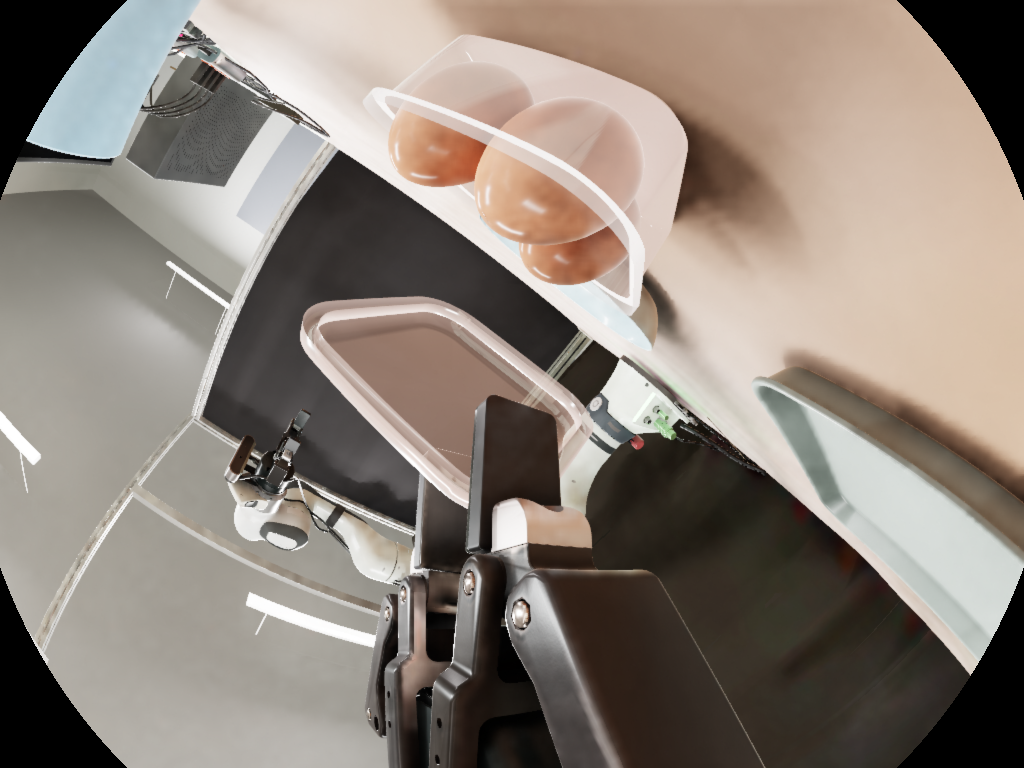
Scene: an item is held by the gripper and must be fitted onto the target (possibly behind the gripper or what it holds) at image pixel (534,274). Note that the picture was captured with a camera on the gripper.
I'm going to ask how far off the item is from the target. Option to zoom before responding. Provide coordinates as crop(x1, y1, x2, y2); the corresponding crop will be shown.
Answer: crop(270, 80, 740, 550)
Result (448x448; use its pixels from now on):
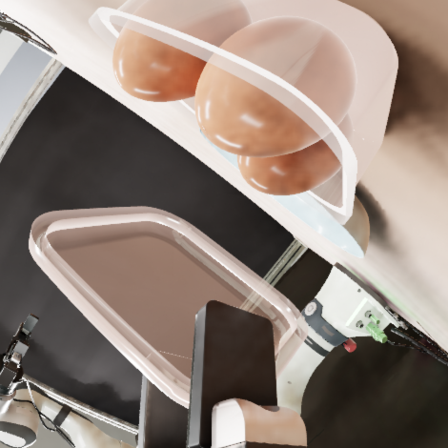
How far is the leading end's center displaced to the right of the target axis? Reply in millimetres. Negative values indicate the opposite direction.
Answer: 1.6
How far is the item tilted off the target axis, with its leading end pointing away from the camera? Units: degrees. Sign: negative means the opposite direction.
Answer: -13
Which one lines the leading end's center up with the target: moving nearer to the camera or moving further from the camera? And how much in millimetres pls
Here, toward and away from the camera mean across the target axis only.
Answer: Hard to tell from this view: probably between 4.0 mm nearer and 16.0 mm further. A closer look or another angle would help.
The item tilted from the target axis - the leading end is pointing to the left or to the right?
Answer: left
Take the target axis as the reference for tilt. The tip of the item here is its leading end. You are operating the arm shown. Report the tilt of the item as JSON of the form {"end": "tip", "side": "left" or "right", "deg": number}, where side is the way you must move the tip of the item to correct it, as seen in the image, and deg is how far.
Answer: {"end": "tip", "side": "right", "deg": 7}
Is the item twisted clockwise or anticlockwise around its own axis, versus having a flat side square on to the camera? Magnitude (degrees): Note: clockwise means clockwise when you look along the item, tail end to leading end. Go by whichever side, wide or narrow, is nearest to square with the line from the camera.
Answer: anticlockwise, 21°
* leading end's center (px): (186, 276)
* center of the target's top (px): (252, 185)
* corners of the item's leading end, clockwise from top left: (8, 214), (166, 205), (317, 321), (235, 436)
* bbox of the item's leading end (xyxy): [8, 205, 317, 436]
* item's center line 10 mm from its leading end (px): (175, 295)
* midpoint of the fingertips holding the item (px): (203, 344)
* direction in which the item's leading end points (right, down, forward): [0.50, -0.76, -0.41]
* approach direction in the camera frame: [0.61, -0.77, -0.18]
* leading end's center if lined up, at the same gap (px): (183, 273)
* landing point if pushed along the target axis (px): (255, 187)
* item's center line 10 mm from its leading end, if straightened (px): (172, 295)
